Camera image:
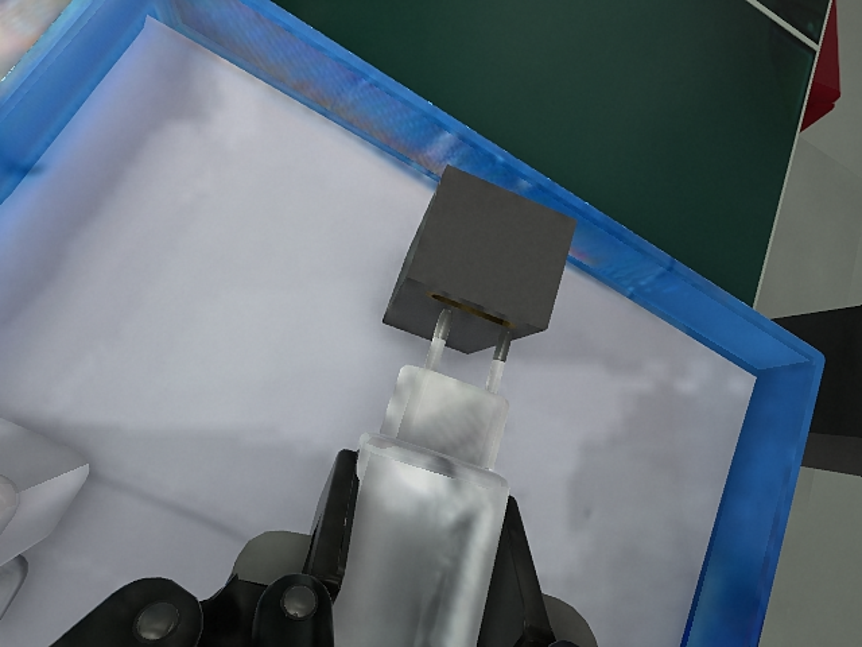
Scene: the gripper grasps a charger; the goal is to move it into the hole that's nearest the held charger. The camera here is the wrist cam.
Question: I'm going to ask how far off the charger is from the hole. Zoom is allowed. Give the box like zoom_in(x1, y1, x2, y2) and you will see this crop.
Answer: zoom_in(250, 250, 630, 630)
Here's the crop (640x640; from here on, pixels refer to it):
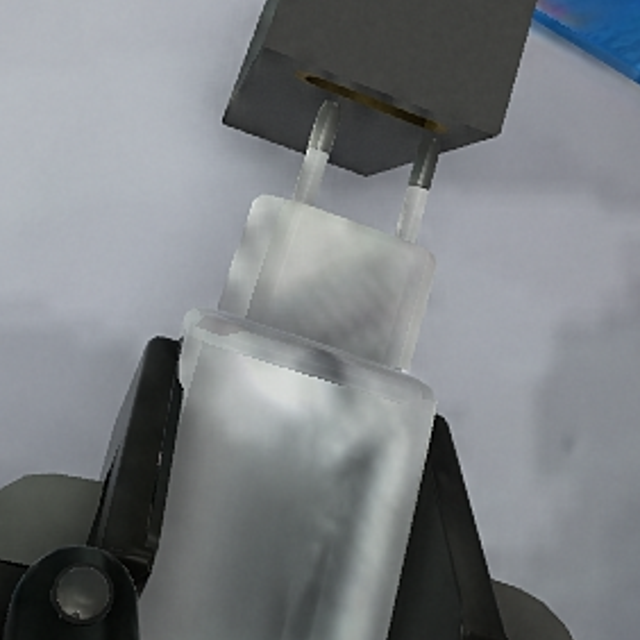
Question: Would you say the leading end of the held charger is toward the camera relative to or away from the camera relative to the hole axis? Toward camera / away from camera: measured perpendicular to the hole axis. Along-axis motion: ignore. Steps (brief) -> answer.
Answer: Leading end at (383, 119), hole at (372, 102)
Gap along the axis ≈ 0.5 mm
Pushed straight in, it lands at (384, 116)
Its miss has a component of 9.8 px away from the camera
Scale that way ≈ 1.58 px/mm
Offset = 9.8 / 1.58 = 6.2 mm
Final answer: away
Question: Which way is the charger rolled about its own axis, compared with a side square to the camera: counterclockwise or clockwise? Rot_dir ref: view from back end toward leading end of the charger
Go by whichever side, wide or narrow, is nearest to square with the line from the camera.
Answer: clockwise
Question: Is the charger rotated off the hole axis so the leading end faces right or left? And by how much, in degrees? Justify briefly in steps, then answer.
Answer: Leading end at (383, 119)
50 mm back along its center line: (295, 415)
If it were straight, that would be at (290, 413)
The difference has a component of 4.9 px right
At about 6.43 px/mm, that's 4.9 / 6.43 = 0.8 mm
Its back end leans asin(0.8 / 50) = 1° that way, so its leading end points left
Final answer: left, 1 degree
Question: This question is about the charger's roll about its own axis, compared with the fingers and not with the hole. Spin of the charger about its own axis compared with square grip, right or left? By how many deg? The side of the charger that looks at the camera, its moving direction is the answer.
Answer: left, 3 degrees
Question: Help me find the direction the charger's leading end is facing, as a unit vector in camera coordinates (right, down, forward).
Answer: [0.30, -0.93, 0.23]
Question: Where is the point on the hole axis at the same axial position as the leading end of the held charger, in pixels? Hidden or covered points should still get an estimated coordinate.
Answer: (371, 105)
